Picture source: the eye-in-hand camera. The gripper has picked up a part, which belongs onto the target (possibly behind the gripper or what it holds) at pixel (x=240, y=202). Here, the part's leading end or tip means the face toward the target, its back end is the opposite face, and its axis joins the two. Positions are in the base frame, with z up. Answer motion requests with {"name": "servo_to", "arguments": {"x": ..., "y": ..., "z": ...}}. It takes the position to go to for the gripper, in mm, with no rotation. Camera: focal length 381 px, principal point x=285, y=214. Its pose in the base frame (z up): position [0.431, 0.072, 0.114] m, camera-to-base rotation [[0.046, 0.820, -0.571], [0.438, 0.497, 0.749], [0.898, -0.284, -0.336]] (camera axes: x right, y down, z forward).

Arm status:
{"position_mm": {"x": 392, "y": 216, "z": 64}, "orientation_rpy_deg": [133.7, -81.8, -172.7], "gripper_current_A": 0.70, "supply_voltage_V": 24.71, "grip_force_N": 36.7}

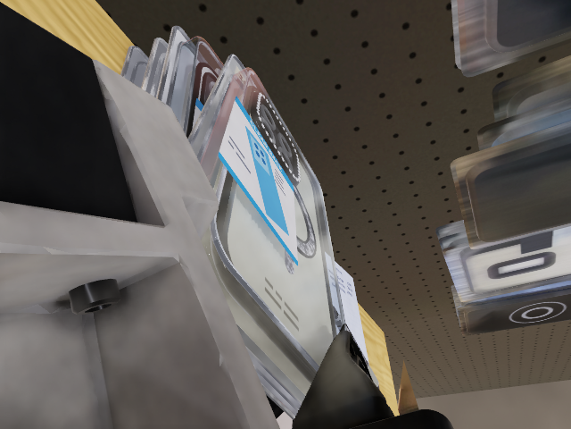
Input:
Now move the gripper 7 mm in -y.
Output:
{"name": "servo_to", "arguments": {"x": 392, "y": 209, "z": 64}}
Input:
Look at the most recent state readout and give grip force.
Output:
36.7 N
